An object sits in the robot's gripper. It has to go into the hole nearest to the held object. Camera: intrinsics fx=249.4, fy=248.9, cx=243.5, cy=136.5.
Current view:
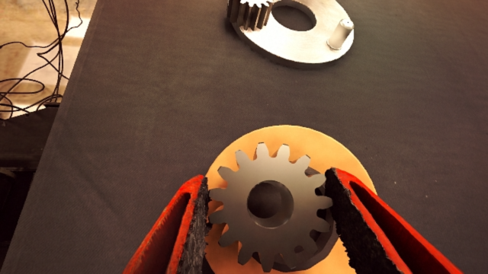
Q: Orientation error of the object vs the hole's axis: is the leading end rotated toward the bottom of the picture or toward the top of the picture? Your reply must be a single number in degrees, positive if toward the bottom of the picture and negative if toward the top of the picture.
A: 1

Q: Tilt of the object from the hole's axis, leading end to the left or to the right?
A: Left

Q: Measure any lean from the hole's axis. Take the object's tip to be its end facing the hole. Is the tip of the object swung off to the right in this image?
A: No.

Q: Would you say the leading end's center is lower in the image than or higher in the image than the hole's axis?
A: Higher

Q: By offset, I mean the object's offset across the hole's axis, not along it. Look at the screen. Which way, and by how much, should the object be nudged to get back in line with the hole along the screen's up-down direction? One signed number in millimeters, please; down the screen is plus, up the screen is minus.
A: +6.9 mm

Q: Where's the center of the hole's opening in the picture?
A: (286, 214)

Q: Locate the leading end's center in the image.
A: (263, 200)

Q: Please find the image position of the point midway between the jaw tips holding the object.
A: (265, 182)

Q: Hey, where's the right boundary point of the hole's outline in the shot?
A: (334, 214)

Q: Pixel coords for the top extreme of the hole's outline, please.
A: (285, 167)

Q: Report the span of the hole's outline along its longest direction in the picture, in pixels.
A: 98 px

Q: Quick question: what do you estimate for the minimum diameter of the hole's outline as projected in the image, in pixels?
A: 93 px

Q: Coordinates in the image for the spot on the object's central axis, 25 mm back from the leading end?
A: (270, 204)

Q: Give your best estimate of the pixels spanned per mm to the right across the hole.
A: 2.2

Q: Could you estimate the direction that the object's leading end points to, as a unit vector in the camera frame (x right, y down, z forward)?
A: [-0.01, 0.20, 0.98]

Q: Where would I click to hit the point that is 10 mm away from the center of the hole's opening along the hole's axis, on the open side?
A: (288, 217)

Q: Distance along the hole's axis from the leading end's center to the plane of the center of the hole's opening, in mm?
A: Can't tell exactly when looking along the axis: probably 5 to 18 mm. A side view would help.

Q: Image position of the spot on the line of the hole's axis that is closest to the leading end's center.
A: (288, 217)

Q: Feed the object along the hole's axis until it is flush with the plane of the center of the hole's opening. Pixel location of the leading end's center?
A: (263, 198)

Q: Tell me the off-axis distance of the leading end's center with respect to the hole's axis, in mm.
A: 12.4 mm

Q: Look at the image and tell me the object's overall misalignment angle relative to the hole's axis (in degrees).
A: 5°
